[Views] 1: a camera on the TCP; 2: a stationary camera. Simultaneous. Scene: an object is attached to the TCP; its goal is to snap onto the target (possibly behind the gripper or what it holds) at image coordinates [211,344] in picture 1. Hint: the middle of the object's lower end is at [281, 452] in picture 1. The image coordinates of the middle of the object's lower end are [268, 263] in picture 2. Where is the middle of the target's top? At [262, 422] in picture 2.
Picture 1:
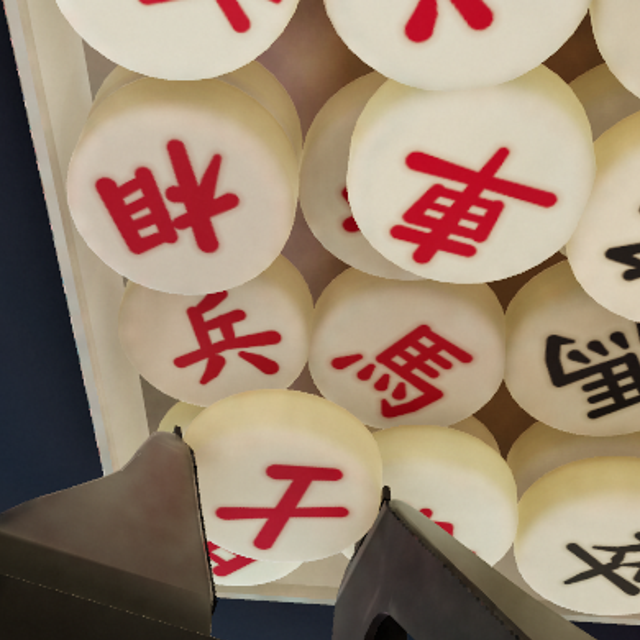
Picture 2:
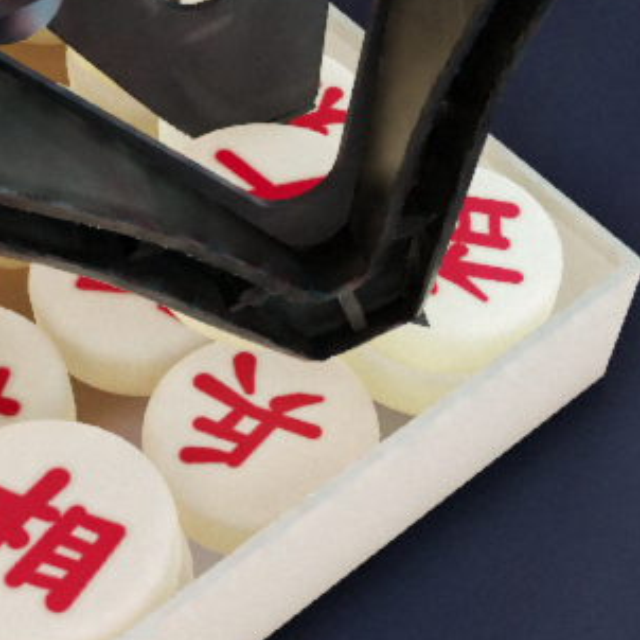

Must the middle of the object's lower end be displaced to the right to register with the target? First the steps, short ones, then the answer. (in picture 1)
Leading end at [281, 452], target at [211, 344]
Gap along the axis ≈ 10.5 mm
Pushed straight on, it lands at [289, 398]
Its miss has a component of 86.4 px to the right
Scale that way ≈ 7.32 px/mm
Offset = 86.4 / 7.32 = 11.8 mm
So: no

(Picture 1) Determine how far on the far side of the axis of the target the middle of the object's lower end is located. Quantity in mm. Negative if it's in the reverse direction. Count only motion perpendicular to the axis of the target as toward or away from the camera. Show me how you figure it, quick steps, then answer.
Picture 1: leading end at [281, 452], target at [211, 344]
Picture 2: leading end at [268, 263], target at [262, 422]
Let g be the gap along the axis, d the offset away from picture 1's camera, and s the offset to the right in picture 1
s ≈ 11.8 mm
In picture 1 it looks 12.0 mm out along the axis: 0.67 g + 0.74 d - 0.04 s = 12.0
In picture 2 it looks 0.8 mm across the axis (right is positive): 0.88 d - 0.48 s = 0.8
Solving: g = 10.5 mm, d = 7.3 mm
So: 7.3

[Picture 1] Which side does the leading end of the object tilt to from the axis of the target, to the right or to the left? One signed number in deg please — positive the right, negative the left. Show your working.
Leading end at [281, 452]
10 mm back along its center line: [274, 511]
If it were straight, that would be at [273, 509]
The difference has a component of 2.1 px to the right
At about 7.9 px/mm, that's 2.1 / 7.9 = 0.3 mm
Its back end leans asin(0.3 / 10) = 2° that way, so its leading end points to the left
So: -2

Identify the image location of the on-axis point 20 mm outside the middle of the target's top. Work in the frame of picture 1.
[187, 451]

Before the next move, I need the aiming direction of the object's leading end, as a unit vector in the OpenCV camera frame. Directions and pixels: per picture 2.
[-0.10, 0.53, 0.84]

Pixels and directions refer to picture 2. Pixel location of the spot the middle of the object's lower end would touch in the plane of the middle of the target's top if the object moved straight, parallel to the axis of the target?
[268, 322]

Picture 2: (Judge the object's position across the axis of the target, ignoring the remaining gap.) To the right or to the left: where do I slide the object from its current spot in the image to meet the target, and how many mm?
To the left, 0.7 mm

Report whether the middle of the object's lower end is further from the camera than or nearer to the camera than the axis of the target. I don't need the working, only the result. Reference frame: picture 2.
further
